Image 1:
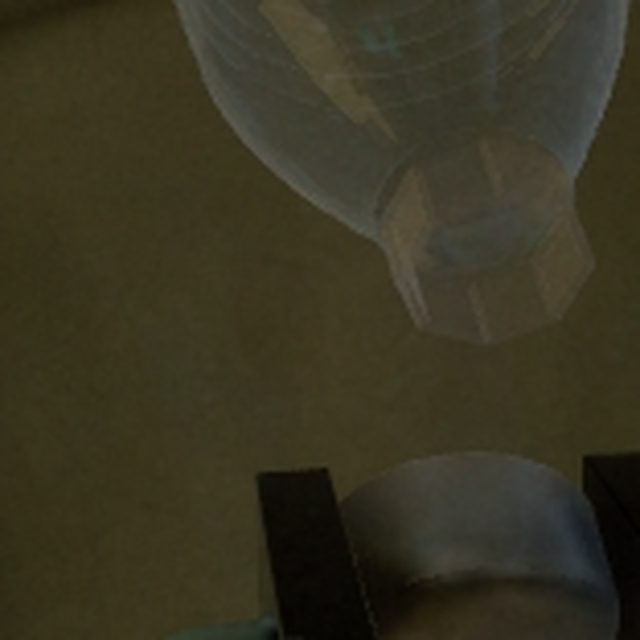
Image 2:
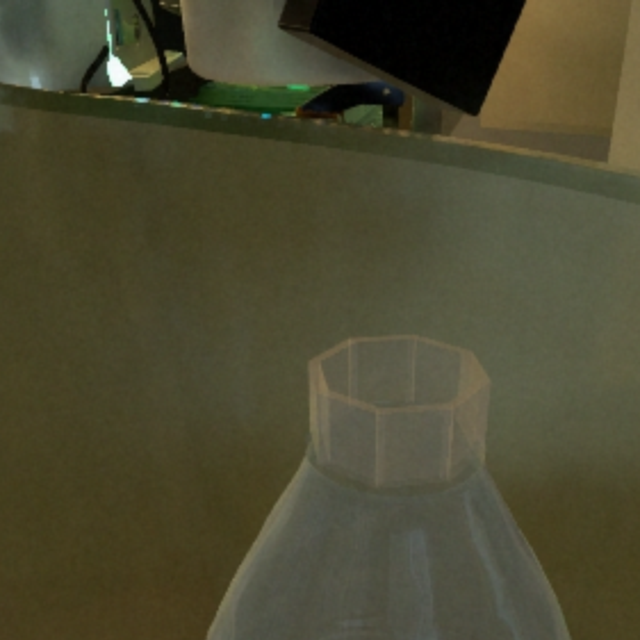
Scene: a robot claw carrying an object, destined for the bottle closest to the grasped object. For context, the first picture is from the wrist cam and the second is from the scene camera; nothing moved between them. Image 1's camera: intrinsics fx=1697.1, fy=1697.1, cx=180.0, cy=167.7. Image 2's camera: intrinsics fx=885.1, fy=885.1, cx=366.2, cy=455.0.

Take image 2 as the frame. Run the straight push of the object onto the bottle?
Not yet. Tilt the object's back end 2° right, pivoting on its leading end. Move the object 9.9 mm right and 6.8 mm closer to the camera. Then slide it straight on.

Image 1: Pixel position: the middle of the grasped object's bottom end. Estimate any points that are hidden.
(454, 541)

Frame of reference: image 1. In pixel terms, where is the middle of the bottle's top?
(494, 272)

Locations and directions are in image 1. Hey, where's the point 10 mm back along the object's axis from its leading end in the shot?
(471, 626)

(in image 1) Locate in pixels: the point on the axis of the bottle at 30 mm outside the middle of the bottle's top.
(559, 469)

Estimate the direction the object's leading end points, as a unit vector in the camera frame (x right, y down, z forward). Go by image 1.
[-0.04, -0.63, 0.78]

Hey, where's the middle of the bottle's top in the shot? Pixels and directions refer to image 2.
(397, 370)

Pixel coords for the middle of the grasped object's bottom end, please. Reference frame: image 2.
(316, 68)

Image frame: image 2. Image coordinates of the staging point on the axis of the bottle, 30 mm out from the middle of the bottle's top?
(406, 118)

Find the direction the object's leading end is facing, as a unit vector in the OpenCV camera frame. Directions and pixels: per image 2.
[0.03, 0.86, 0.51]

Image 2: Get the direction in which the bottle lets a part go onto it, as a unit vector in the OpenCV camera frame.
[-0.01, 0.85, 0.52]

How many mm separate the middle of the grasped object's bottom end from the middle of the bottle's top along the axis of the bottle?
34.0 mm

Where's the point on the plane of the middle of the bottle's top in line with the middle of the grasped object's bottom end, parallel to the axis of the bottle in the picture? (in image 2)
(320, 347)

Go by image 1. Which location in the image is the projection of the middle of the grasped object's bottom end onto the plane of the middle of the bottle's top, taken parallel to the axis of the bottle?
(396, 310)

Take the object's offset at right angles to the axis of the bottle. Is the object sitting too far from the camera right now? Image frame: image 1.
Yes

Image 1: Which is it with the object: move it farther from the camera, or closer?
Move it closer to the camera, 1.7 mm.
